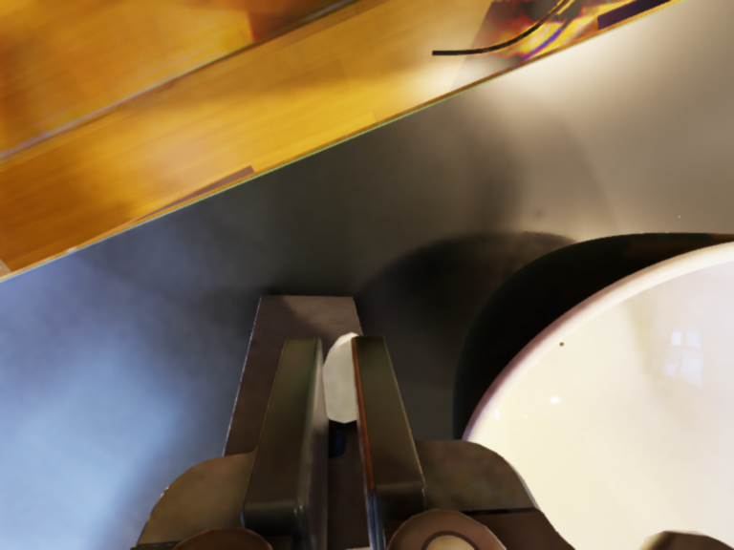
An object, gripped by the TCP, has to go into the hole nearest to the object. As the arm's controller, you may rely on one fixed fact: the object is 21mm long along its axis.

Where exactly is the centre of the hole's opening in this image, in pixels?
(307, 444)
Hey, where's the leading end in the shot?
(344, 422)
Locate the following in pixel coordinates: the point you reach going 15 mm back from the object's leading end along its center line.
(349, 359)
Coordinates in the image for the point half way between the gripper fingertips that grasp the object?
(347, 377)
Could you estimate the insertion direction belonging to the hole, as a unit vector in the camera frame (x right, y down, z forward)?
[-0.10, 0.92, 0.39]
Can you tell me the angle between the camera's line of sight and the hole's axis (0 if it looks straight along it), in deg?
42
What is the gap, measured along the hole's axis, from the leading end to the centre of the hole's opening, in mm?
3
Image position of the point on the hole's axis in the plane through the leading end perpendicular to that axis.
(308, 433)
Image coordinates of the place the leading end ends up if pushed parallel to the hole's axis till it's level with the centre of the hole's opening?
(343, 432)
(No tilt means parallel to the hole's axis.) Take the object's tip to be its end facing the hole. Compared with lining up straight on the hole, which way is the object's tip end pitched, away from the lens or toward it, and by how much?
Toward the lens, 7°
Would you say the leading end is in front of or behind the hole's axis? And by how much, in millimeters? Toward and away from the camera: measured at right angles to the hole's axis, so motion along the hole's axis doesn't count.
3 mm behind
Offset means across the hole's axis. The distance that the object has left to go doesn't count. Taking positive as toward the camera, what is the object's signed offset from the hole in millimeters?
-3 mm
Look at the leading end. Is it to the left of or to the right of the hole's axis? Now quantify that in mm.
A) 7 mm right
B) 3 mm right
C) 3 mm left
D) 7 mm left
A
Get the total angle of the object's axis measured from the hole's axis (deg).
7
